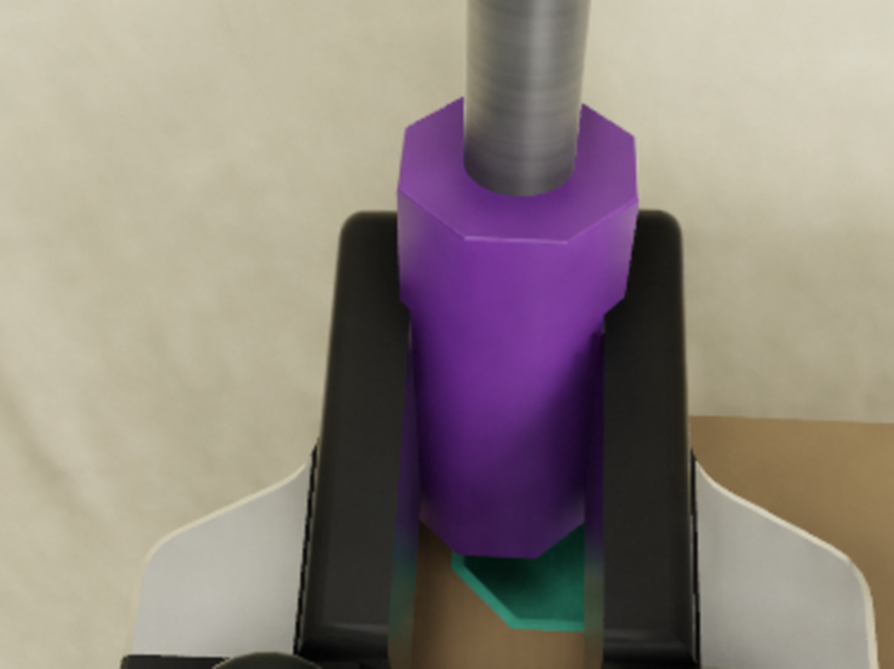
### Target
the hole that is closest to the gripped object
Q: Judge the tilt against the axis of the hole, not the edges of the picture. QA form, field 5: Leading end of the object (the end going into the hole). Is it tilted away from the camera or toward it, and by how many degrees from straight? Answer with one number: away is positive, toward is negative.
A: -8°
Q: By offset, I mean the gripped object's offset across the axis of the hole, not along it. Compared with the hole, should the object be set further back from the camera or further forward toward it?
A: Further forward
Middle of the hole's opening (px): (558,533)
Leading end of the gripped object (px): (499,484)
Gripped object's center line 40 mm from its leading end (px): (520,134)
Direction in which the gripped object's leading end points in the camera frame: [-0.01, 0.61, 0.79]
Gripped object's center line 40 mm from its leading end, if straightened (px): (513,193)
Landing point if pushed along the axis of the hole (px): (498,504)
